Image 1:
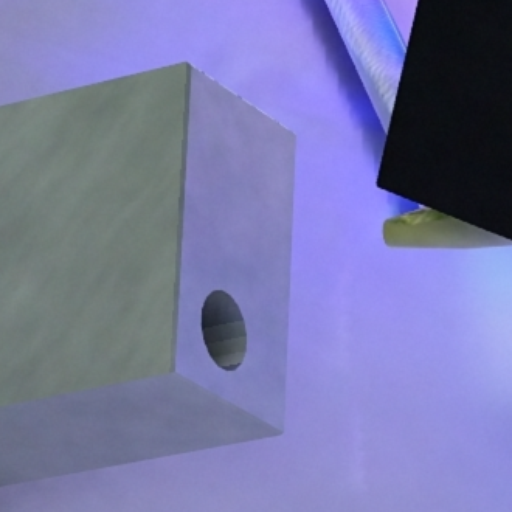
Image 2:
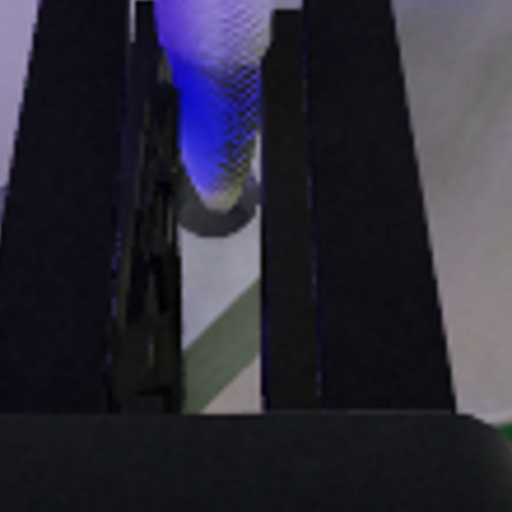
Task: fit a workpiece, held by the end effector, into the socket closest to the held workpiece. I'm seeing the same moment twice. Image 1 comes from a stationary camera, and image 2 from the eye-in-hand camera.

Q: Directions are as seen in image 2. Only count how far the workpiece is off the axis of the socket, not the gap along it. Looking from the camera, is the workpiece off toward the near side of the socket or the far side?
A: Near side

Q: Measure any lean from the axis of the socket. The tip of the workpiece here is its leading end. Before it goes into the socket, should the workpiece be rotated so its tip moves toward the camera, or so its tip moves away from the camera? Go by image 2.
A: It should be rotated so its tip moves away from the camera.

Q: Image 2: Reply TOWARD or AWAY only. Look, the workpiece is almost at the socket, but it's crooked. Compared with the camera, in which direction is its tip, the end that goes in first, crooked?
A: TOWARD

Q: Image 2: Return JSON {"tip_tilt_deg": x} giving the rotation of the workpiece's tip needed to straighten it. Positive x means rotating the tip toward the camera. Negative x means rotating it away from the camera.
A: {"tip_tilt_deg": -4}
